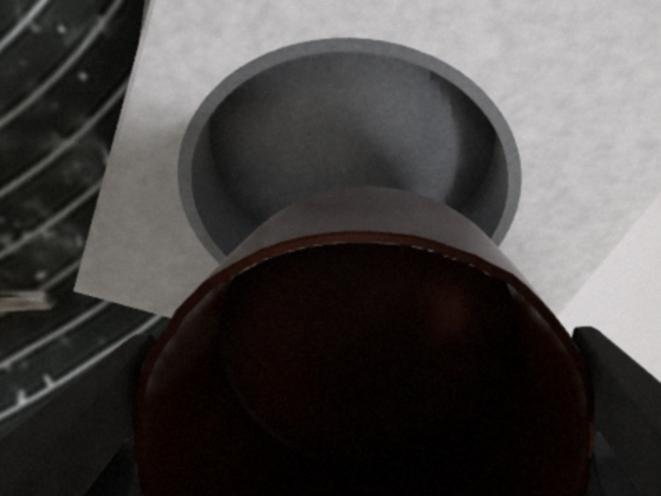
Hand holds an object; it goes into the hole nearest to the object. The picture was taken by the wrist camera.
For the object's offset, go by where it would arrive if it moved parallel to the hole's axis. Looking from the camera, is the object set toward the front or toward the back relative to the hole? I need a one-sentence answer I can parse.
It is set toward the back.

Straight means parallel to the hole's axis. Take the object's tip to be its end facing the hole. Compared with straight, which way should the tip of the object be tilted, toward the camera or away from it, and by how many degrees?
Toward the camera, 19.0°

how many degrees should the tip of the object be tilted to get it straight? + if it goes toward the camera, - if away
+19.0°

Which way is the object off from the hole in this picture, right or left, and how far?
Right, 4 mm

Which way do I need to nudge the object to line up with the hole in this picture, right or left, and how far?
Left, 4 mm
